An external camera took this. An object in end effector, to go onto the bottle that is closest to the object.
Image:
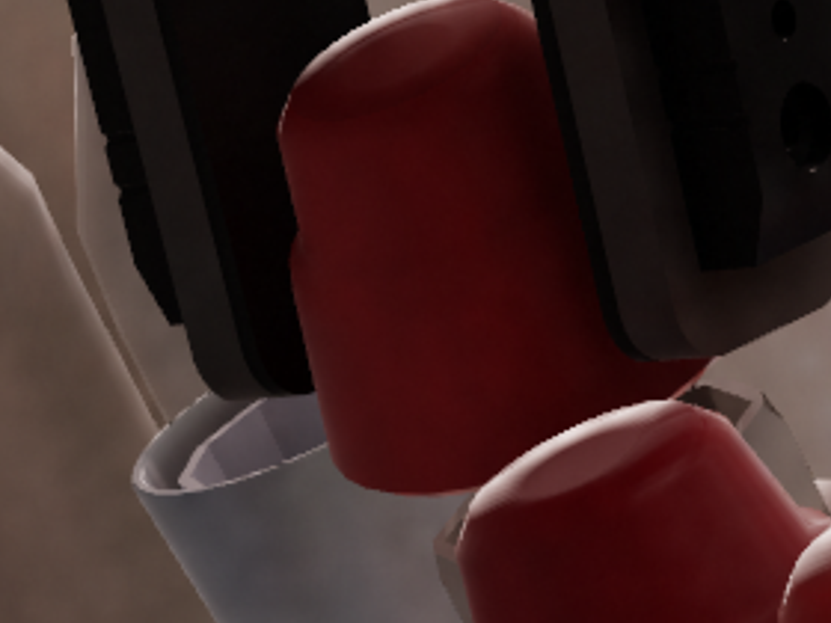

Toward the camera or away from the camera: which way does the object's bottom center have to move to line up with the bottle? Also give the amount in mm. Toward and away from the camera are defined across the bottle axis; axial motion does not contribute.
0.2 mm away

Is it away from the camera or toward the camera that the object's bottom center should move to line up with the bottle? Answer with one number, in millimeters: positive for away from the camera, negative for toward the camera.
0.2

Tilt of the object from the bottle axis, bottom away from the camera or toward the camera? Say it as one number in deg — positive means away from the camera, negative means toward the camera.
9

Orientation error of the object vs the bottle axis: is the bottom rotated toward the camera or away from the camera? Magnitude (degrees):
9 degrees away
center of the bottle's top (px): (599, 470)
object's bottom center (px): (546, 369)
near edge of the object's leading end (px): (591, 459)
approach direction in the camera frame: [0.42, 0.85, 0.31]
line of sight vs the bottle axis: 73 degrees
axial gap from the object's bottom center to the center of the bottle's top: 9.1 mm
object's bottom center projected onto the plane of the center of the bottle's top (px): (598, 472)
